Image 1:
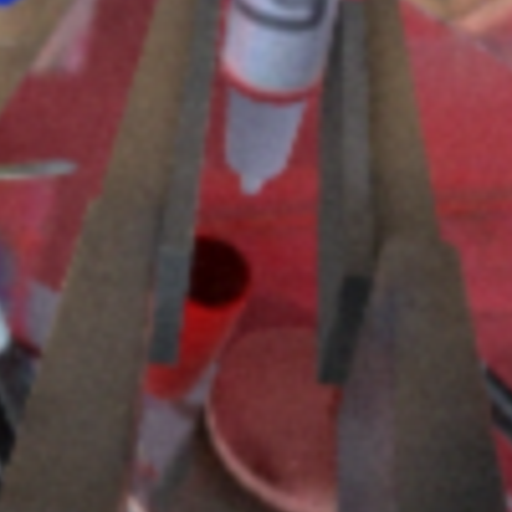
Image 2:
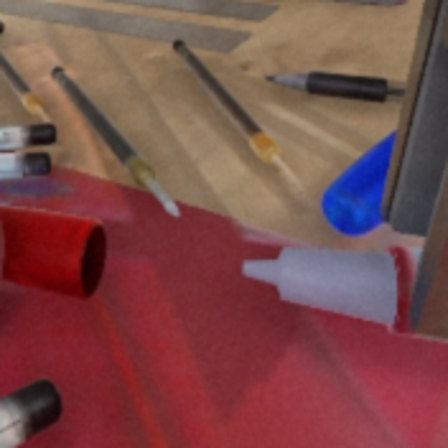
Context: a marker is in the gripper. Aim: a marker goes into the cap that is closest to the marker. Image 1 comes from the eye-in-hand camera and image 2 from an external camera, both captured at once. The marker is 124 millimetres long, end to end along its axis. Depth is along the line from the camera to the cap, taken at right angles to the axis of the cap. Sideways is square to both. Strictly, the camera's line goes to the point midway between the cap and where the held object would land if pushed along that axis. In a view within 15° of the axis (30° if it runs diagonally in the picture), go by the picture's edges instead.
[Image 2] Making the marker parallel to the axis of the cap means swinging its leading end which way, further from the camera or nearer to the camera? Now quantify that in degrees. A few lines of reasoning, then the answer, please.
If it were straight, the marker would be seen about 82° from end-on
It's seen about 91° from end-on
Its tail end leans 91 - 82 = 9° further from the camera, so its leading end points nearer to the camera
Answer: 9° further
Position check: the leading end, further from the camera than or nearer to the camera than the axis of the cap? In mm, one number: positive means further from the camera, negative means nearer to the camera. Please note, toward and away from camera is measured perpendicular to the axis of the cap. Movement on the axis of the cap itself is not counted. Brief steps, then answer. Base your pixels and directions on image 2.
Image 2: leading end at (243, 267), cap at (94, 259)
Image 1: leading end at (249, 189), cap at (208, 271)
Let g be the gap along the axis, d the offset away from image 2's camera, and s the offset downward in image 2
s ≈ -4.1 mm
In image 2 it looks 27.0 mm out along the axis: 0.95 g + 0.33 d = 27.0
In image 1 it looks 0.7 mm across the axis (right is positive): -0.86 d + 0.51 s = 0.7
Solving: g = 29.5 mm, d = -3.2 mm
Answer: -3.2
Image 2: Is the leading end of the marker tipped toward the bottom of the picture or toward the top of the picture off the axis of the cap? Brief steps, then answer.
Leading end at (243, 267)
20 mm back along its center line: (362, 285)
If it were straight, that would be at (363, 291)
The difference has a component of 6.0 px toward the top of the picture
At about 6.1 px/mm, that's 6.0 / 6.1 = 1.0 mm
Its tail end leans asin(1.0 / 20) = 3° that way, so its leading end points toward the bottom of the picture
Answer: down
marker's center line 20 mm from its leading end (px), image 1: (269, 93)
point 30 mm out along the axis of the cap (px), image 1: (256, 163)
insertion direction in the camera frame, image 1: [-0.26, 0.68, 0.69]
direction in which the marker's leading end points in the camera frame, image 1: [-0.13, 0.75, 0.65]
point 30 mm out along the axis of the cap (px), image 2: (244, 291)
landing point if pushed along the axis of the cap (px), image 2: (92, 238)
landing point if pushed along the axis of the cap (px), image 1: (202, 295)
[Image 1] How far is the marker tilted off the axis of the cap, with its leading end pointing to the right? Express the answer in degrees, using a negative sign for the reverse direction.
9
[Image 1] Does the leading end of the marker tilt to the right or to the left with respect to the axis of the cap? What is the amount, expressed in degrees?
9° right
